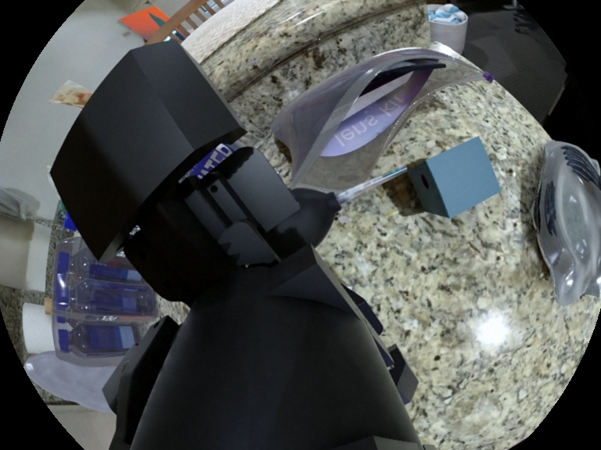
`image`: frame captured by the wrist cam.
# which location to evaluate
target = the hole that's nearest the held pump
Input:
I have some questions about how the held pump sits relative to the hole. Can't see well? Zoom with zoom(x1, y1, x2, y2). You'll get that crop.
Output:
zoom(350, 120, 450, 220)
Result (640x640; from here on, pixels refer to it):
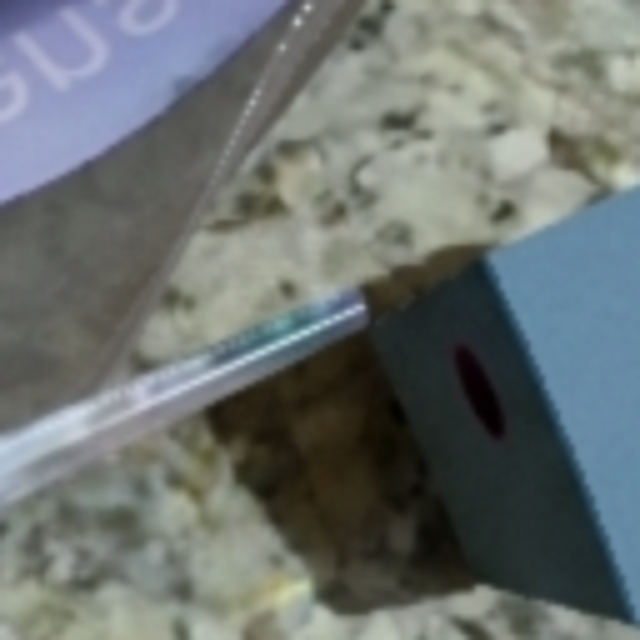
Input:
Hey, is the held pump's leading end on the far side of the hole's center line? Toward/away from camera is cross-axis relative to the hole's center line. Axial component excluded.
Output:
Yes
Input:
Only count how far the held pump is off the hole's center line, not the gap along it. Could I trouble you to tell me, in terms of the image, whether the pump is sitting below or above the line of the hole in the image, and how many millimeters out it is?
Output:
Above, 13.9 mm
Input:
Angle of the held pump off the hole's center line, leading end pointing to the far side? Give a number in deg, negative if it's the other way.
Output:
1
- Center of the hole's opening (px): (479, 392)
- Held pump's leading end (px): (366, 302)
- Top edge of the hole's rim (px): (458, 346)
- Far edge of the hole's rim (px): (466, 396)
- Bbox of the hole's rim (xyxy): [455, 345, 503, 439]
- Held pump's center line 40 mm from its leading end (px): (47, 454)
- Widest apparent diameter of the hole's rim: 101 px
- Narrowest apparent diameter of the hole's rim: 27 px
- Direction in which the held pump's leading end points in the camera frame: [0.86, -0.41, -0.30]
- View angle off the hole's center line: 74°
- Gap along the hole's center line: 6.3 mm
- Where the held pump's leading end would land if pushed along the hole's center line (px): (414, 279)
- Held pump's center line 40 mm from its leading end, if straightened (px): (46, 452)
